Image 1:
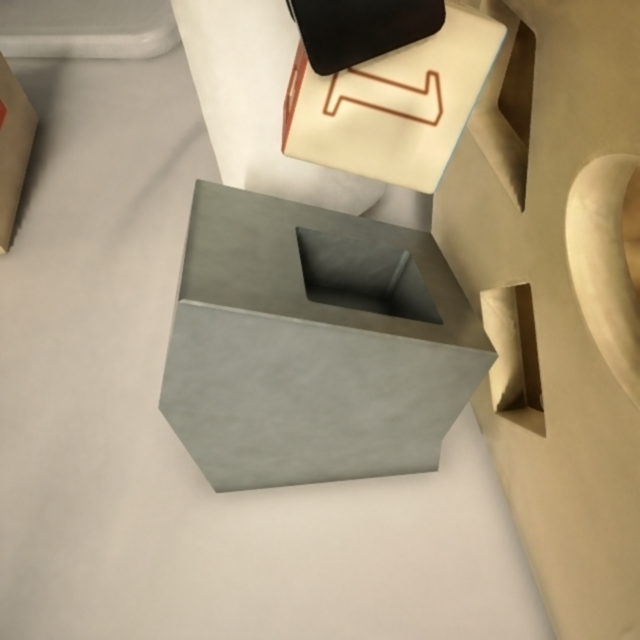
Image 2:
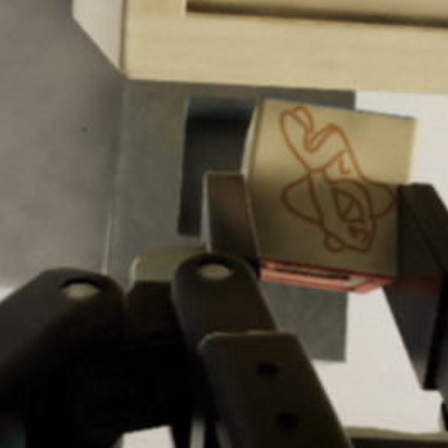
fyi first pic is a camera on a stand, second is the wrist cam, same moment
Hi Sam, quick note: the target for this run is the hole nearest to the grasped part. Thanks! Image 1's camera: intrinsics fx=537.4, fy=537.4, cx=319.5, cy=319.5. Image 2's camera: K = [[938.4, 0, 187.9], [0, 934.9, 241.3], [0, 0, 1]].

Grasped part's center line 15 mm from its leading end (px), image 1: [376, 74]
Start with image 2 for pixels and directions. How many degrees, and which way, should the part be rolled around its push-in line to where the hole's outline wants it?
4.7° counterclockwise.
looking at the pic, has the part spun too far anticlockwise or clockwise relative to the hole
clockwise
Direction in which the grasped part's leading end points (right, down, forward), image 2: [-0.01, 0.13, 0.99]
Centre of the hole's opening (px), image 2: [251, 169]
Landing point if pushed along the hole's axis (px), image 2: [287, 240]
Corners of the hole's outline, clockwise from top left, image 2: [185, 95], [325, 104], [319, 244], [176, 235]
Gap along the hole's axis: 34.1 mm
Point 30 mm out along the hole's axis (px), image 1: [409, 168]
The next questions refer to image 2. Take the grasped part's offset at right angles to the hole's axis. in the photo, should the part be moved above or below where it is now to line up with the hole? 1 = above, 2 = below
1
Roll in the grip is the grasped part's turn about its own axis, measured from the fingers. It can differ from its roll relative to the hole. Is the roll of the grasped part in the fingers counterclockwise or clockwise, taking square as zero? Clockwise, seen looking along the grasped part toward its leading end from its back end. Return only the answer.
Clockwise
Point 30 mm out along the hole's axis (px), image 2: [263, 136]
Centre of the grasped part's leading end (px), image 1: [352, 149]
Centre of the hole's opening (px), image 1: [365, 272]
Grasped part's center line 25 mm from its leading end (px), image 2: [324, 192]
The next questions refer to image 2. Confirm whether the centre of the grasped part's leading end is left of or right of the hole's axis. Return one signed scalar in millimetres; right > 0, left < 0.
8.6
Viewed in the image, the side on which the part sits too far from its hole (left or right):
Right
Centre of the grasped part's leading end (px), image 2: [306, 214]
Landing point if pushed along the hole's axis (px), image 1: [306, 281]
